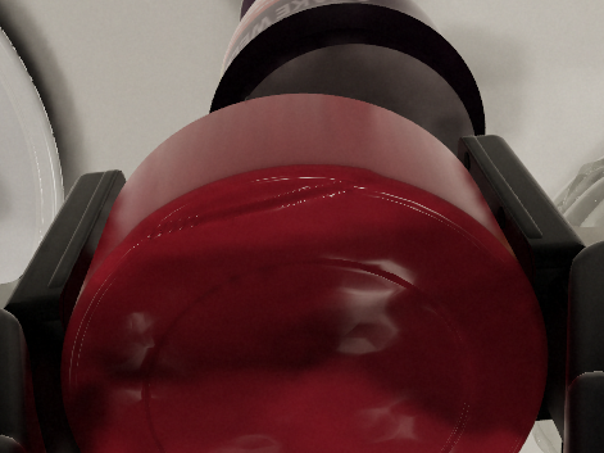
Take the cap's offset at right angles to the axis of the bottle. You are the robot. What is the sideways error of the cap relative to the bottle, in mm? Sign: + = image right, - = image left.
-9.1 mm
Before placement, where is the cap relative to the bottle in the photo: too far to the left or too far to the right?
It's too far to the left.
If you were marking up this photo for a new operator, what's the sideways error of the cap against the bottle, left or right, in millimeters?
Left, 9.1 mm
